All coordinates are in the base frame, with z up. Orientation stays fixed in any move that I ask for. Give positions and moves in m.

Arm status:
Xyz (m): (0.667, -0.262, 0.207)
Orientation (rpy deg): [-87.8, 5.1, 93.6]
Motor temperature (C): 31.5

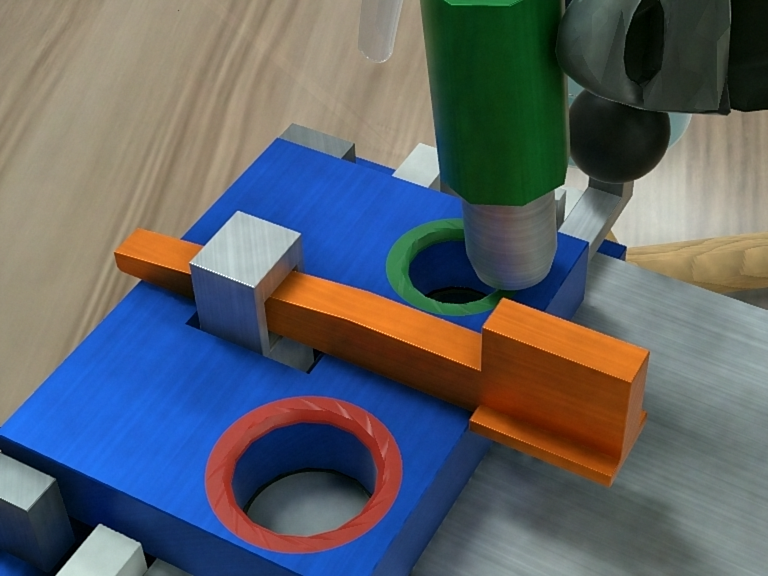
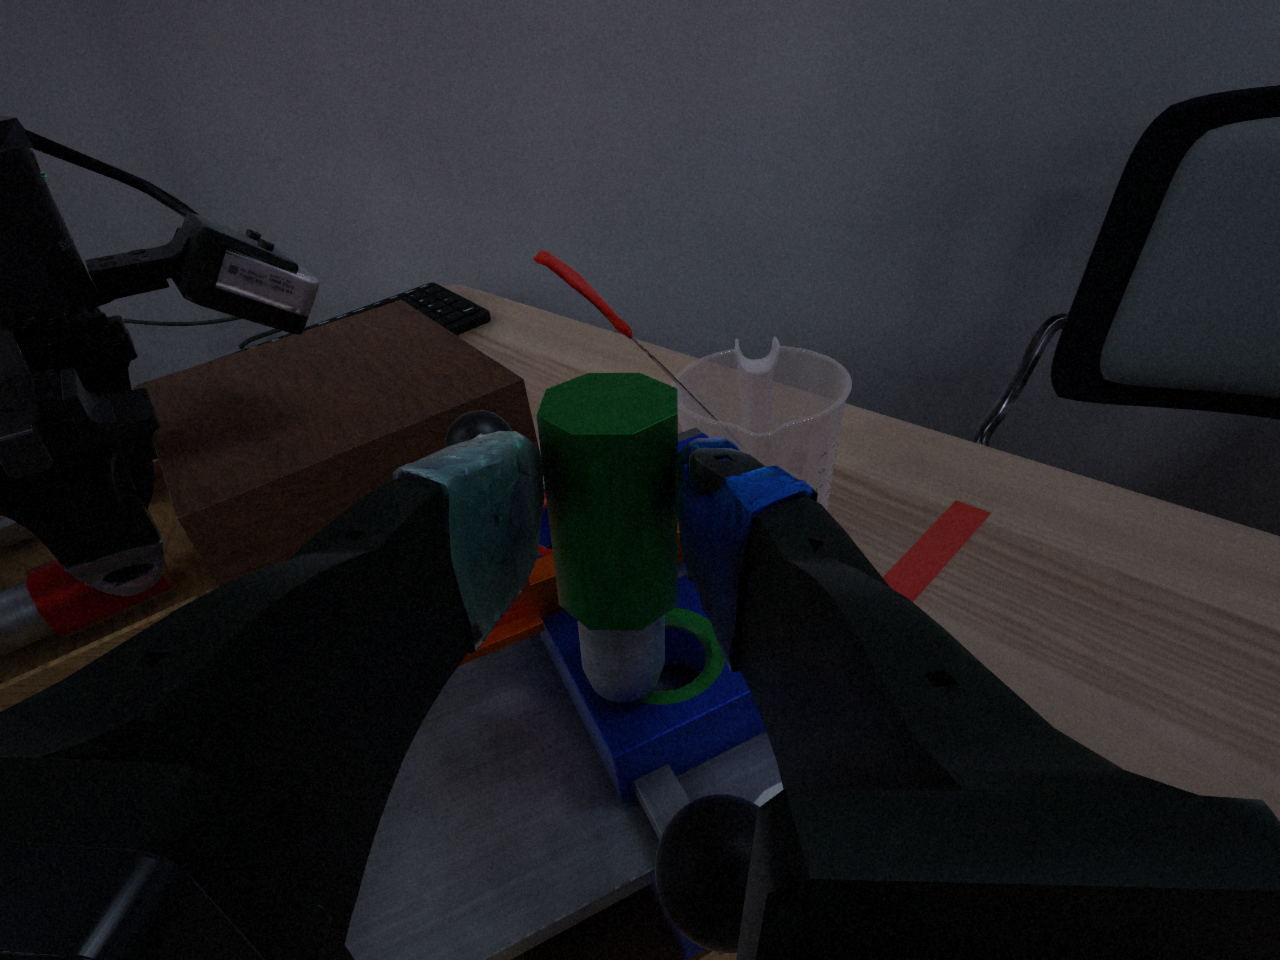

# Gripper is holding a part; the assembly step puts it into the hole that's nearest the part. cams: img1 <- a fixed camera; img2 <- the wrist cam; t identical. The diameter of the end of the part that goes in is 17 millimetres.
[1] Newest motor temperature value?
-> 31.5 C
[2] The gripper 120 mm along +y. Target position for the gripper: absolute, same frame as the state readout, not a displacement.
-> (0.667, -0.142, 0.207)
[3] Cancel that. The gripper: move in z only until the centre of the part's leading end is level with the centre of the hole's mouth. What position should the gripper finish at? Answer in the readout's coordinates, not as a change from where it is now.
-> (0.667, -0.262, 0.205)
